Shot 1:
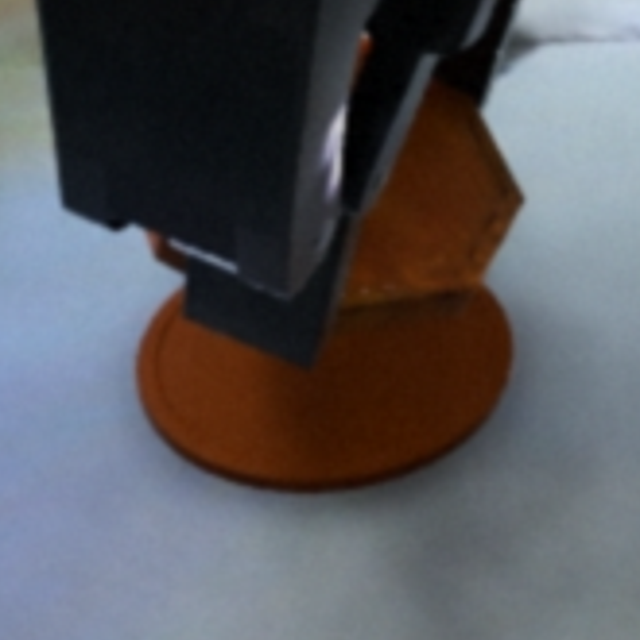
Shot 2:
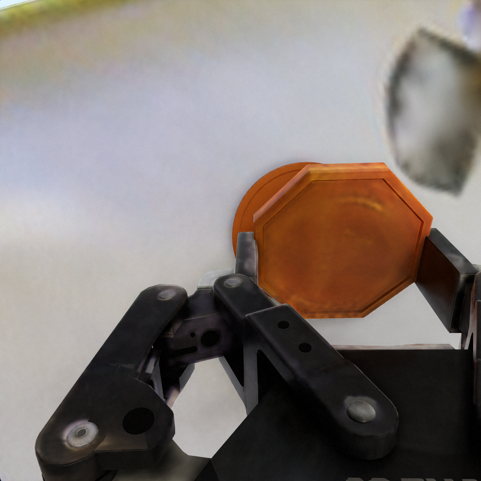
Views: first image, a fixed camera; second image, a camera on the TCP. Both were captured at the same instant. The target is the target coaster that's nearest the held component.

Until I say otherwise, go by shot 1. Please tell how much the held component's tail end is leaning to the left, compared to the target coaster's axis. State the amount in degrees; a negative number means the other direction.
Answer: -14.4
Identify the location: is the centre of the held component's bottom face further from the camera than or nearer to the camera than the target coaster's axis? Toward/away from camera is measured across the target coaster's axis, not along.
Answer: further
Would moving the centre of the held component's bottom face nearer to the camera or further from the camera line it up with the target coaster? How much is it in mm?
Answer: nearer, 6 mm
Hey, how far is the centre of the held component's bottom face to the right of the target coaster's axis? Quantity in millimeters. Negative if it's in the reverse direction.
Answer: -2
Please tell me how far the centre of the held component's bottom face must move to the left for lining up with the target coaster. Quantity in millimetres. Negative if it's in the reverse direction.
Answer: -2
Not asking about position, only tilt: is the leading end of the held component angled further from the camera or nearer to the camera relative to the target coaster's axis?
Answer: further
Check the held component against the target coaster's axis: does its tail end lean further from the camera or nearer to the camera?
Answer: nearer
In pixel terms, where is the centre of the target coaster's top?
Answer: (335, 342)
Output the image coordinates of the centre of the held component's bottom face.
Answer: (327, 180)
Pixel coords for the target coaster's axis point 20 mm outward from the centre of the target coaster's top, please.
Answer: (335, 259)
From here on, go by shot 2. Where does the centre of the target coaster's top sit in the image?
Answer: (305, 236)
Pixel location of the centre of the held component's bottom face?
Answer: (336, 242)
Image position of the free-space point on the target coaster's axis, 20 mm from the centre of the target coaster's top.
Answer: (315, 245)
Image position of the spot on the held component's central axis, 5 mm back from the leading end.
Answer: (338, 249)
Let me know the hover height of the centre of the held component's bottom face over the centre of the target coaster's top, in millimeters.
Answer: 33 mm
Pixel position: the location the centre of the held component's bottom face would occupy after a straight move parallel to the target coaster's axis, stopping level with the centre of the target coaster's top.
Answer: (315, 227)
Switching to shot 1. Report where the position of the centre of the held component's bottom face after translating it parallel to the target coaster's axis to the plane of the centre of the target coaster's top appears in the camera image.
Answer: (326, 321)
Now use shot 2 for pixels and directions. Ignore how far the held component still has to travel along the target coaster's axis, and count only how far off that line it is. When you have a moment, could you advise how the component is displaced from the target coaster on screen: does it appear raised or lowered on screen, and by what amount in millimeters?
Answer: Raised, 4 mm
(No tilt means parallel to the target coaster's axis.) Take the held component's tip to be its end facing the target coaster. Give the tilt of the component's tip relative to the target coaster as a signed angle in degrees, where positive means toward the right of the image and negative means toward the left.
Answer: +5.1°
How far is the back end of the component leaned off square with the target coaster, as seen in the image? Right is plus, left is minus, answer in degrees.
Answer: -5.1°
